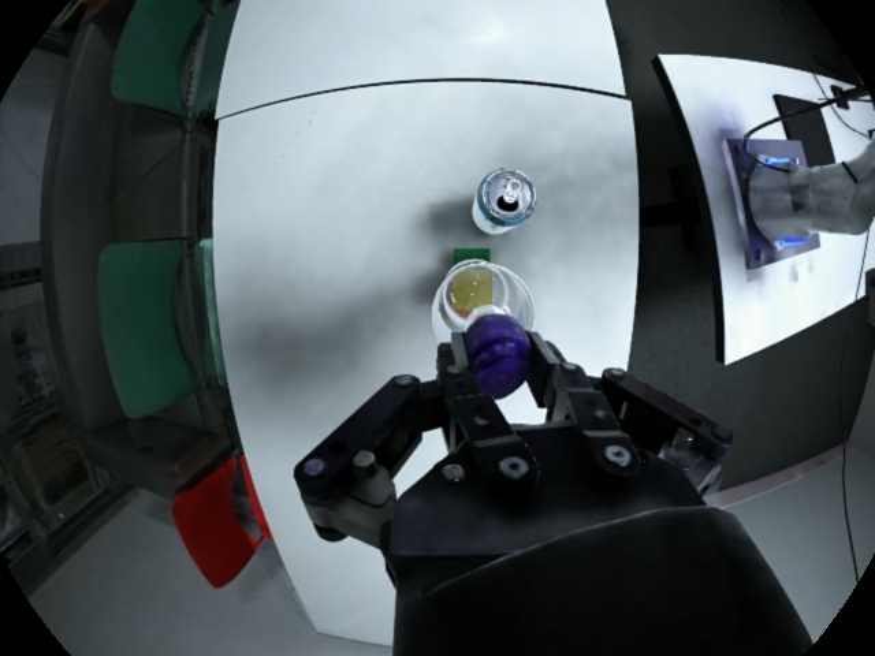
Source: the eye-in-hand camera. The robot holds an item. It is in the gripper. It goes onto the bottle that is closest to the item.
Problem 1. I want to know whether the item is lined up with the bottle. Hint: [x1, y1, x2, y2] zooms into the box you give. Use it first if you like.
[440, 270, 580, 410]
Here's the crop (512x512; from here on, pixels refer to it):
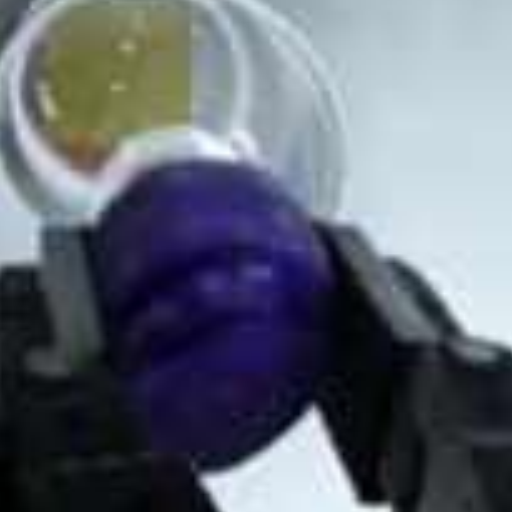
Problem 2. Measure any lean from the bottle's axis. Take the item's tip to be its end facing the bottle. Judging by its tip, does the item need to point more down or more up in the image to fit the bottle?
down
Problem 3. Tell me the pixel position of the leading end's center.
(199, 260)
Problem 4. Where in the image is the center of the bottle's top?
(182, 233)
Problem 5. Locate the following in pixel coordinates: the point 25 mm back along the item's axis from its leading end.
(229, 382)
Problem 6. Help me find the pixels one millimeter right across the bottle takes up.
6.8
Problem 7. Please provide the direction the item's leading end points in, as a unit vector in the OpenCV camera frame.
[-0.01, -0.55, 0.84]
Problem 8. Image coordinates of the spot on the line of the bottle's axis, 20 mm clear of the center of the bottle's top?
(195, 270)
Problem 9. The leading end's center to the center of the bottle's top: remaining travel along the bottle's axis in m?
Hard to tell from nearly end-on: probably 0.0060 to 0.0260 m. A side view would settle it.
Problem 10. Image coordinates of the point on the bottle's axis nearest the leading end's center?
(191, 260)
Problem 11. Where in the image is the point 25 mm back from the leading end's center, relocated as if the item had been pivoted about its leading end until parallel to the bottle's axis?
(219, 316)
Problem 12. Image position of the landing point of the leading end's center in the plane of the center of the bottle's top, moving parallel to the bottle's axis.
(189, 233)
